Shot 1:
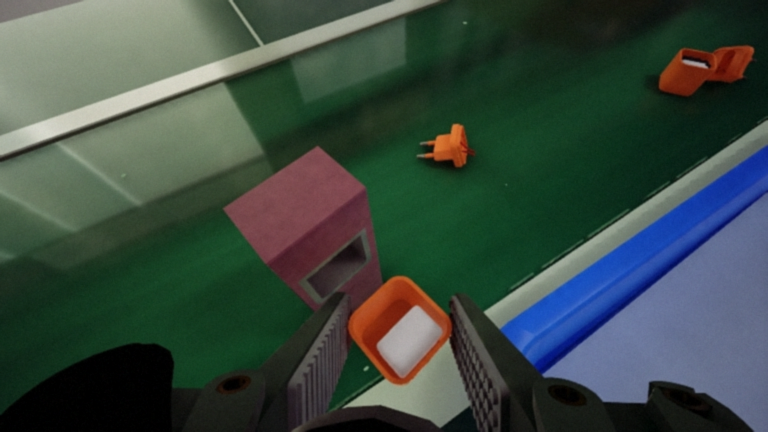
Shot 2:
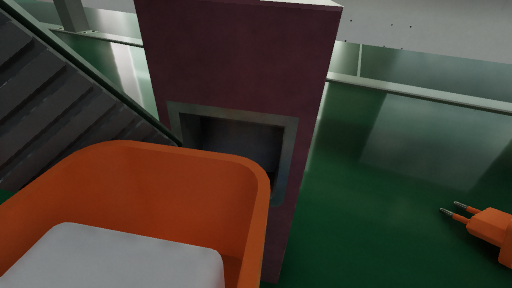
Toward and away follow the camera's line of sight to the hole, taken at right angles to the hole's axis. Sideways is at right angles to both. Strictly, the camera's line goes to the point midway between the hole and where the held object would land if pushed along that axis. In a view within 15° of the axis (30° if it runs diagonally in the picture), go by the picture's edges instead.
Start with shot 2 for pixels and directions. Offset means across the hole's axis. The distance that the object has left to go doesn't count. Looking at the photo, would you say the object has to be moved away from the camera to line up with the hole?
Yes
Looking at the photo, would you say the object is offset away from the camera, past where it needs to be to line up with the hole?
No
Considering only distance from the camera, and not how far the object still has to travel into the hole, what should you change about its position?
Move it farther from the camera
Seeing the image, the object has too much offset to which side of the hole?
The left
